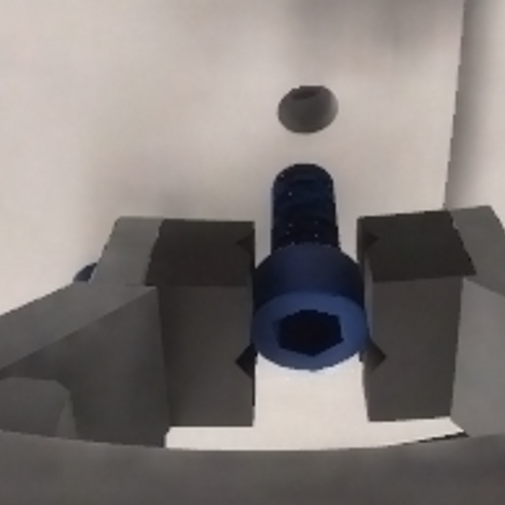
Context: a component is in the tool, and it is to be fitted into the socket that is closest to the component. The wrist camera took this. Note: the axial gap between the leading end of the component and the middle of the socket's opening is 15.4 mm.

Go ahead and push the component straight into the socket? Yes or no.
No. Tilt the component's tail end 5 deg to the right and 9 deg further from the camera, pivoting on its leading end. Shift the component 3.1 mm to the right. Then slide it straight in.
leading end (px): (302, 185)
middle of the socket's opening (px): (308, 110)
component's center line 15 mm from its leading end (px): (305, 256)
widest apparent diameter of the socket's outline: 61 px
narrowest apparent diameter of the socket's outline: 47 px
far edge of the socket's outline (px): (313, 132)
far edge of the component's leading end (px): (307, 209)
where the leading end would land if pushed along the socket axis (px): (288, 116)
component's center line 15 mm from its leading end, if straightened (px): (320, 268)
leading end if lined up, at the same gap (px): (325, 178)
